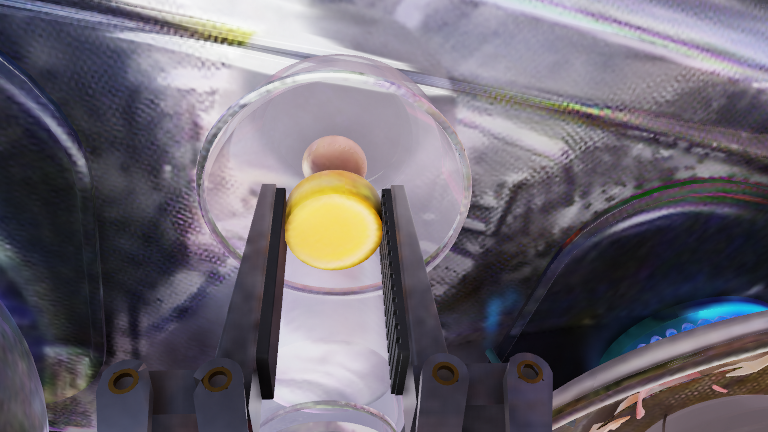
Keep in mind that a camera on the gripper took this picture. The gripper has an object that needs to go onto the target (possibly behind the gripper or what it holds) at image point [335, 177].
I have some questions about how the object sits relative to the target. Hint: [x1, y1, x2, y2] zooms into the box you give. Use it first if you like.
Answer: [250, 120, 400, 270]
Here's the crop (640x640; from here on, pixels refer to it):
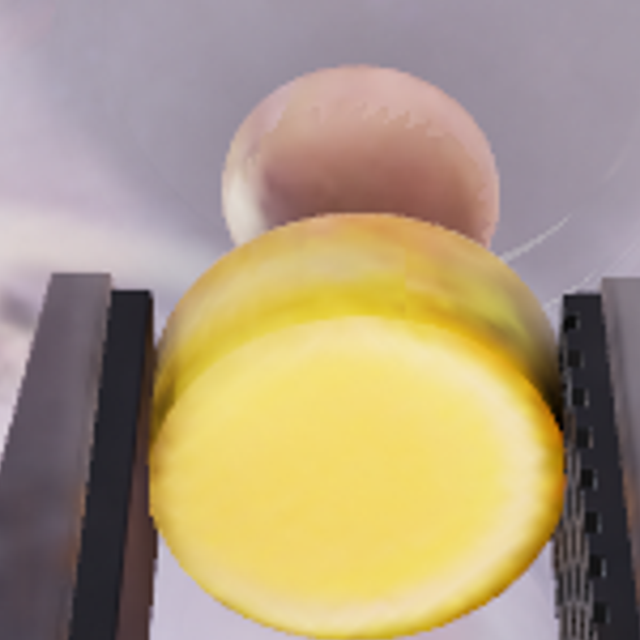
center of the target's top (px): x=363, y=243
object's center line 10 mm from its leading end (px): x=356, y=453
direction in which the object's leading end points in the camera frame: [-0.06, -0.58, 0.81]
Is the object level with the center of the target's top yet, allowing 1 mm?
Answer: no
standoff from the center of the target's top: 19.4 mm
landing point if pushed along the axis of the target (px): x=363, y=240
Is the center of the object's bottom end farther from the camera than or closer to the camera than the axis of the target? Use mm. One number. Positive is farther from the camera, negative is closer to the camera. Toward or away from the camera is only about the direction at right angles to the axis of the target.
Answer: -0.3
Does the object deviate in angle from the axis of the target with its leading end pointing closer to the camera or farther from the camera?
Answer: farther
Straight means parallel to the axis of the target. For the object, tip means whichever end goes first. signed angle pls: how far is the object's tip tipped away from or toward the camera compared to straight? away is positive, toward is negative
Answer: +3°
